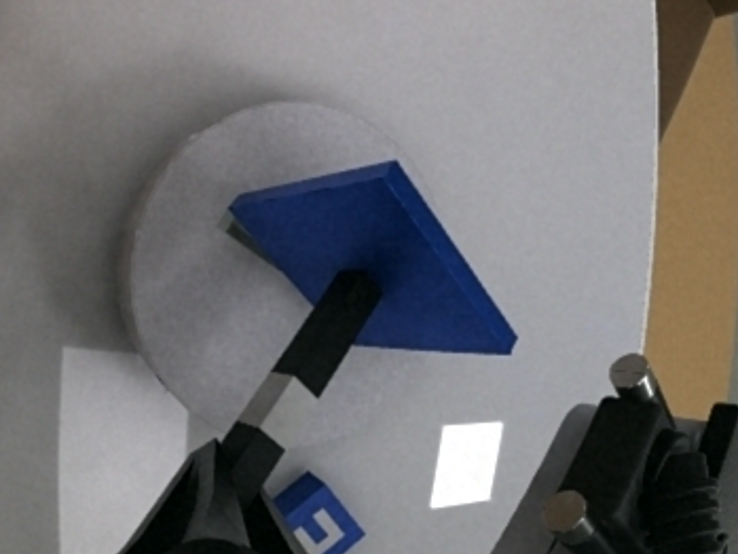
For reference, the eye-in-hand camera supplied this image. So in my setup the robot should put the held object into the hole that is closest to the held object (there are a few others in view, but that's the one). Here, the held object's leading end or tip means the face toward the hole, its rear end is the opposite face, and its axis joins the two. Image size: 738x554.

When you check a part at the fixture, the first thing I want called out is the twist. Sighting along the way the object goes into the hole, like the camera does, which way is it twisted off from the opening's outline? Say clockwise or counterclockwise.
clockwise
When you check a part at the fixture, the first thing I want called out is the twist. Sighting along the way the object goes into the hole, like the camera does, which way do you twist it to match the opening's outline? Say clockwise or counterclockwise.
counterclockwise
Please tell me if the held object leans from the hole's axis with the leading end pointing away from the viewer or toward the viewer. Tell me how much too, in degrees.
12° toward
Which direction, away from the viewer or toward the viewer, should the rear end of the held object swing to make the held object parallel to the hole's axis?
toward
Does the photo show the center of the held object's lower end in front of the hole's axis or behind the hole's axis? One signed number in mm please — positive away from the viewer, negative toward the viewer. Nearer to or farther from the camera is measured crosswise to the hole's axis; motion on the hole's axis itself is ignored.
-9.0
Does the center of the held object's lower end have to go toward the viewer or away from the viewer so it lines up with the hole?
away
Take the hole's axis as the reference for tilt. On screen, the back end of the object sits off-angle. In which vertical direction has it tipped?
Up
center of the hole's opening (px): [309, 277]
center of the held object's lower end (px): [296, 275]
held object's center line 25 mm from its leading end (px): [340, 273]
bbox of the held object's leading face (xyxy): [226, 193, 357, 345]
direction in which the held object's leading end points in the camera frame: [-0.69, 0.16, 0.70]
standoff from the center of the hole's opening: 6.9 mm
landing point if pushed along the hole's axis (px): [288, 273]
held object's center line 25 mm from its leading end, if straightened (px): [327, 280]
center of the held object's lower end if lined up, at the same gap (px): [317, 279]
